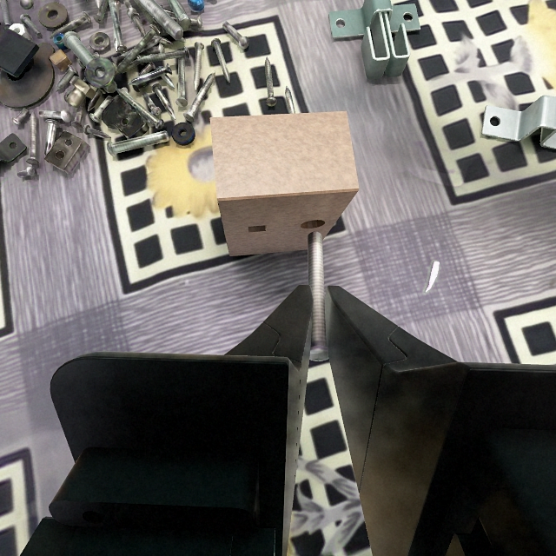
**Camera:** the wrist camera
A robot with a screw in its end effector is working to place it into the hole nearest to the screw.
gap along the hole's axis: 4 mm

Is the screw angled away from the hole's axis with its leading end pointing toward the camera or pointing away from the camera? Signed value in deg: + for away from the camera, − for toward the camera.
23

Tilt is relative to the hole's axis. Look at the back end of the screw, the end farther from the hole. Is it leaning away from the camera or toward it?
Toward it
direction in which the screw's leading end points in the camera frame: [0.03, -0.85, 0.53]

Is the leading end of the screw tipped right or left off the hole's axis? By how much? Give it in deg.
right, 5°

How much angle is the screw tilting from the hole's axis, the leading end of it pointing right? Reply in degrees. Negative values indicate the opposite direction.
5
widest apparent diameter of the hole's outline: 26 px
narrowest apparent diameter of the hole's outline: 8 px

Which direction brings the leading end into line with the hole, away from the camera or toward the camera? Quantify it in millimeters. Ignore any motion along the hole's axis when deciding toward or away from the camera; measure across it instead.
0 mm
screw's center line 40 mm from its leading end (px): (317, 332)
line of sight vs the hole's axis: 72°
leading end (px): (314, 234)
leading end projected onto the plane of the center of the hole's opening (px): (313, 224)
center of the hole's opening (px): (312, 224)
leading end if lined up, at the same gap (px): (314, 234)
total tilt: 23°
